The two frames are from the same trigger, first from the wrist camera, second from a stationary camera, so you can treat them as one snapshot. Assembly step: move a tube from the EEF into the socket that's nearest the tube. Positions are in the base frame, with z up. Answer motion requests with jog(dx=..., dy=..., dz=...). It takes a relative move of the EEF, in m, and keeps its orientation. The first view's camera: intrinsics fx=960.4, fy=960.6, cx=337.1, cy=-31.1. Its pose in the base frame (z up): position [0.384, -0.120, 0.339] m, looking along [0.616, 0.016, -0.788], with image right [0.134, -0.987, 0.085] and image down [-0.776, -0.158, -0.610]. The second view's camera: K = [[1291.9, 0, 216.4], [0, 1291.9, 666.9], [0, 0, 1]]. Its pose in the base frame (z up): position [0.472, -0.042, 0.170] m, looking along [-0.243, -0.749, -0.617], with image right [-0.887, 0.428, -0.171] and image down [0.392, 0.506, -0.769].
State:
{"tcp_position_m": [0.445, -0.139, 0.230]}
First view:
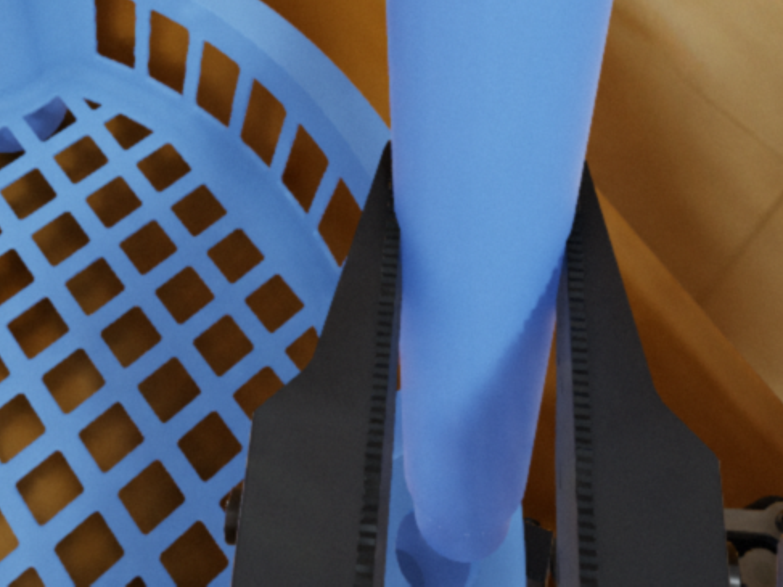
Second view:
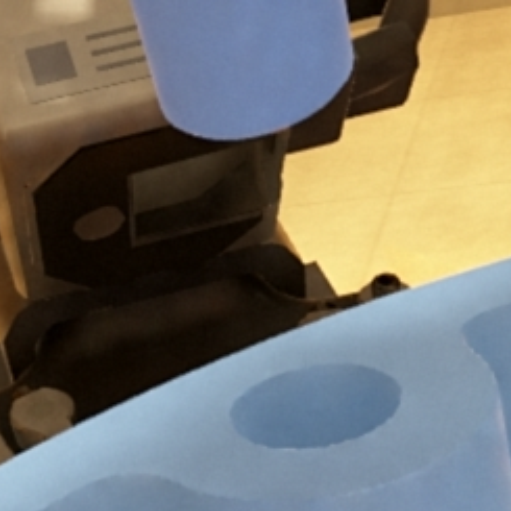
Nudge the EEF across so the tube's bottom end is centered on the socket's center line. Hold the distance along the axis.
jog(dx=-0.002, dy=-0.001, dz=0.000)
